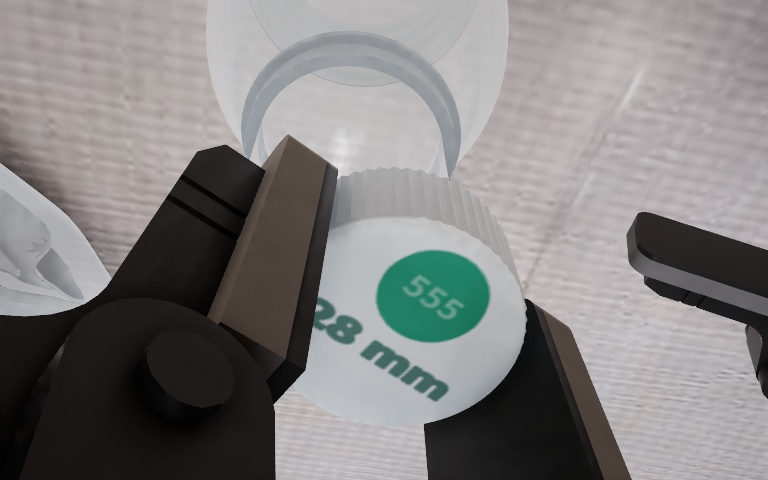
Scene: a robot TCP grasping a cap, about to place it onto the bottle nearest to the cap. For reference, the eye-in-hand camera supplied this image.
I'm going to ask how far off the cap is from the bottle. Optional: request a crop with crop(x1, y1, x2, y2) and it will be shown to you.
crop(190, 50, 620, 480)
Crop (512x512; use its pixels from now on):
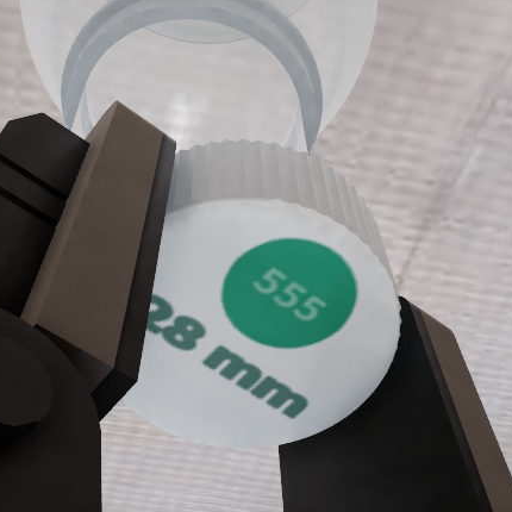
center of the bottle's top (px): (187, 178)
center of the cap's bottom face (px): (240, 266)
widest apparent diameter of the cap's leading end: 284 px
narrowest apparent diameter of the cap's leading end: 236 px
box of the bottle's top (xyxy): [64, 64, 310, 271]
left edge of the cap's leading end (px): (98, 259)
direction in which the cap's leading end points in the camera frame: [0.01, -0.51, 0.86]
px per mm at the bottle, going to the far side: 7.8
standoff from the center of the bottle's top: 3.8 mm
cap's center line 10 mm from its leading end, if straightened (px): (239, 332)
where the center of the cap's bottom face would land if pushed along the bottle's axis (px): (240, 244)
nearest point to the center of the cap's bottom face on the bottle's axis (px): (185, 199)
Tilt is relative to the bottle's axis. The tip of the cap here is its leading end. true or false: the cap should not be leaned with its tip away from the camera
true
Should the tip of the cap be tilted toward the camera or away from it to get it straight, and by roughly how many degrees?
Toward the camera, 7°
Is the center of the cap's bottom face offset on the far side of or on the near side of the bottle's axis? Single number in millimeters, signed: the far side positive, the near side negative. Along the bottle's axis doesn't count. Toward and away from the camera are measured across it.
+8.7
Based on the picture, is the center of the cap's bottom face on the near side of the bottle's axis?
no
